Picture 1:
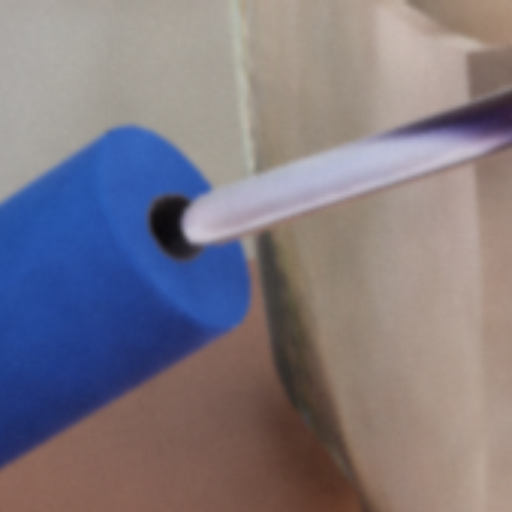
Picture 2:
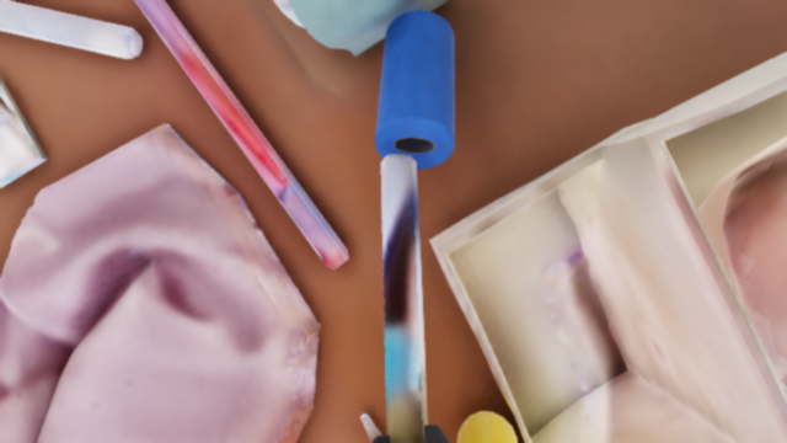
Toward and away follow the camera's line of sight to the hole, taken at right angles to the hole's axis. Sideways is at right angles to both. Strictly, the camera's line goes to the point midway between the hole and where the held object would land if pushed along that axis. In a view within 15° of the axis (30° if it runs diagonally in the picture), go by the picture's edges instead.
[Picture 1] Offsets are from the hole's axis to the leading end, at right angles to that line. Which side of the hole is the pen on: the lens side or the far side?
the lens side
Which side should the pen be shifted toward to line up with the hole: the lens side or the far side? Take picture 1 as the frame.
the far side
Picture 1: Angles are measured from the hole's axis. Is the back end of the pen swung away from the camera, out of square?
Yes
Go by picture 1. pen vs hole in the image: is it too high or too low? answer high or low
low
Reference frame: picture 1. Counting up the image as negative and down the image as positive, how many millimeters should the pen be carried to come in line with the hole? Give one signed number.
-1 mm
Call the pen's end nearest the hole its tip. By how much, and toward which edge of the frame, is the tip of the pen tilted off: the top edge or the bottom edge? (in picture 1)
11.9° toward the top edge
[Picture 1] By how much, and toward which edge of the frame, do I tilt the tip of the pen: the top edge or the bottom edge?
11.9° toward the bottom edge
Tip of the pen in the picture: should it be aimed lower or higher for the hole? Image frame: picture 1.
lower
